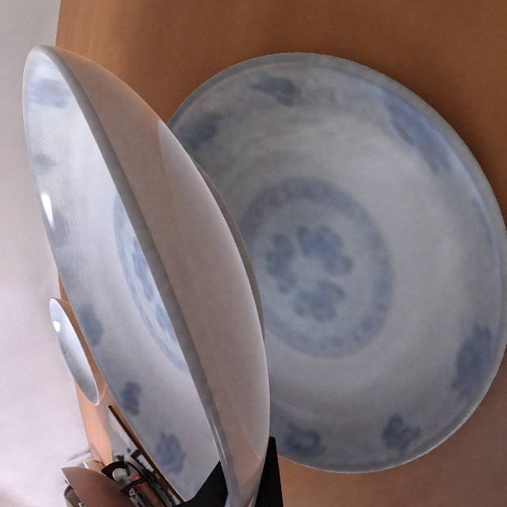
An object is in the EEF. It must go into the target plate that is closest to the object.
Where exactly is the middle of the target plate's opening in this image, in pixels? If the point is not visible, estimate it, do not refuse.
[263, 296]

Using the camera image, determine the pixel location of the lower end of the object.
[168, 273]

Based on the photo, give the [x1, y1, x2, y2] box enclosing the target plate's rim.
[143, 61, 504, 470]

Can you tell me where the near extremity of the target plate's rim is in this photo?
[493, 211]

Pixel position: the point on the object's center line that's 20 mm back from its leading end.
[129, 288]

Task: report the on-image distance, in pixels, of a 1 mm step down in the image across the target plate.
2.2

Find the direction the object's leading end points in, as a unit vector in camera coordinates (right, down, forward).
[0.84, -0.34, 0.43]

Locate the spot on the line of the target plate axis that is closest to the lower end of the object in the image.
[225, 316]

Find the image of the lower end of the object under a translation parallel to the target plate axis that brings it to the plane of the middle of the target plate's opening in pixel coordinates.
[206, 259]

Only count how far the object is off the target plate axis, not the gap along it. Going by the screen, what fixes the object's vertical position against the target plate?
Bring it lower

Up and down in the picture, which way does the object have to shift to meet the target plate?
Down

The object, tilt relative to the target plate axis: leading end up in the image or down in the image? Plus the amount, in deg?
1 degree up

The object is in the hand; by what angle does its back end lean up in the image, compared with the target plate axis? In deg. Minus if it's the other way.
-1

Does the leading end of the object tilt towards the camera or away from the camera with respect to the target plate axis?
towards

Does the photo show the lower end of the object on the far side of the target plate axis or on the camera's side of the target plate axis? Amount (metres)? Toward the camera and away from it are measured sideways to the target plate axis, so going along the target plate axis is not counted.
0.027 m to the far side

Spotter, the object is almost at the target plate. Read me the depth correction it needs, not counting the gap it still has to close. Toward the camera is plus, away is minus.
+27 mm
